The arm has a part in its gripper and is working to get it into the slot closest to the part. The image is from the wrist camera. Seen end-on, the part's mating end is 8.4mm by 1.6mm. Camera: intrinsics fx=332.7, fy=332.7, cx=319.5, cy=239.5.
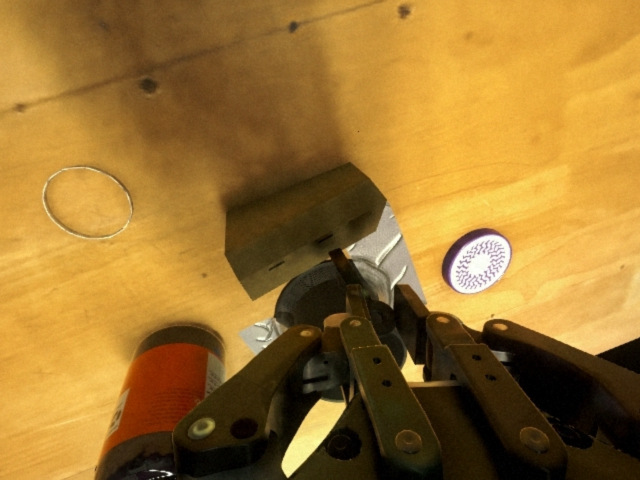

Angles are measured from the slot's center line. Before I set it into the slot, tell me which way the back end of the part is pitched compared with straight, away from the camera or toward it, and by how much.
Toward the camera by 12.2°
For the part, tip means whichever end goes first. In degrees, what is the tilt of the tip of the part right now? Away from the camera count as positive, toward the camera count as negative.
+12.2°
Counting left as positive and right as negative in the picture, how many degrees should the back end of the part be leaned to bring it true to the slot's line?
-2.2°
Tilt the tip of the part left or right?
Left
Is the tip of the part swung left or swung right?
It's swung right.
